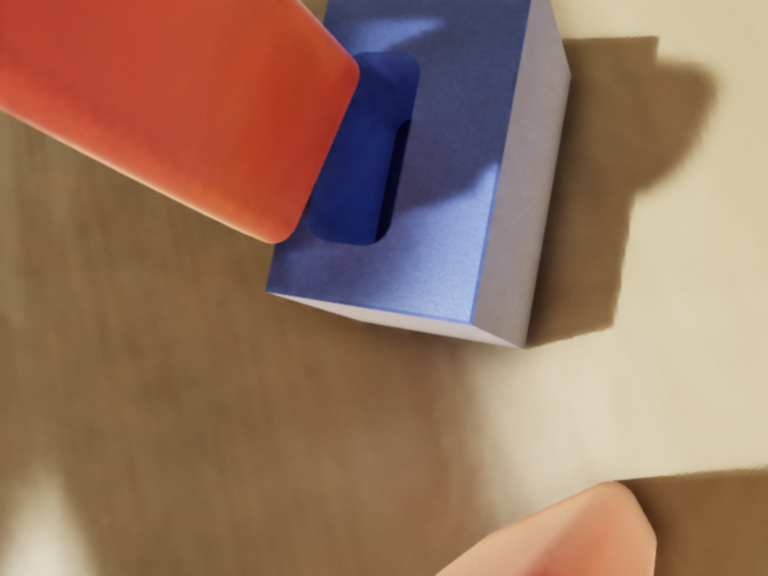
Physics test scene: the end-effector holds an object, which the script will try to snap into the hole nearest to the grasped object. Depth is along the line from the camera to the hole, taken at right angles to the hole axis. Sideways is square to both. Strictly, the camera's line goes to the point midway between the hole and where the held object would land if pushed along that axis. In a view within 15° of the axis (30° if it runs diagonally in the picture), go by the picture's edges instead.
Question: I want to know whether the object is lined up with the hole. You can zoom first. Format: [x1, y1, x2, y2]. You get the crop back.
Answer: [20, 0, 470, 450]
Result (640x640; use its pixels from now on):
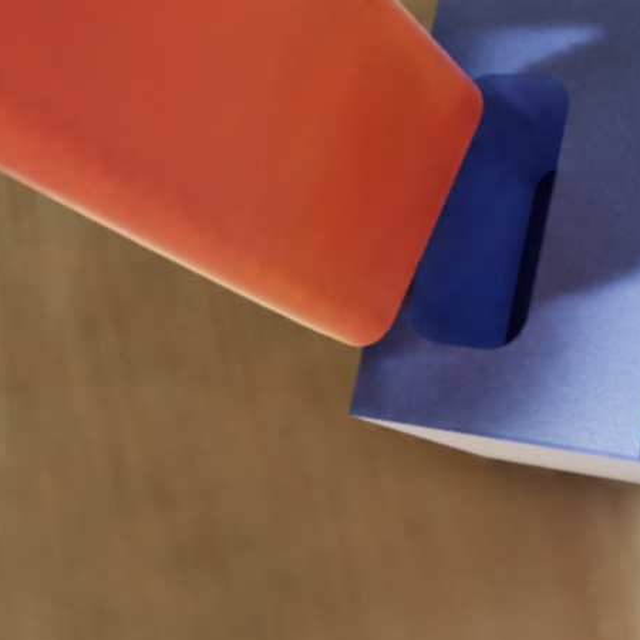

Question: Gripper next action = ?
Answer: Turn the object 13.0 degrees counterclockwise, as seen from its back end. Move the object 9.3 mm up in the image and 6.4 mm toward the camera. Then guide it straight in.

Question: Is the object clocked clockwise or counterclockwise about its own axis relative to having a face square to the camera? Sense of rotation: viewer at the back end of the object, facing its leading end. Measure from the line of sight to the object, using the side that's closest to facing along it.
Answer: Counterclockwise

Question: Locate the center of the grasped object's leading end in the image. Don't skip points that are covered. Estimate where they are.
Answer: [389, 206]

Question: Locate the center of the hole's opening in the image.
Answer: [488, 207]

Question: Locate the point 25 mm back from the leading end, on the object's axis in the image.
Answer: [288, 130]

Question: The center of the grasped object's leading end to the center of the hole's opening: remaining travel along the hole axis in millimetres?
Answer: 11.7 mm

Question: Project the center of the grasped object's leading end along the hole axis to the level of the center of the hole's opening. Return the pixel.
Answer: [426, 233]

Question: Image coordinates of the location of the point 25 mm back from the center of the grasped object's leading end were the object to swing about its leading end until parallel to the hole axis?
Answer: [288, 133]
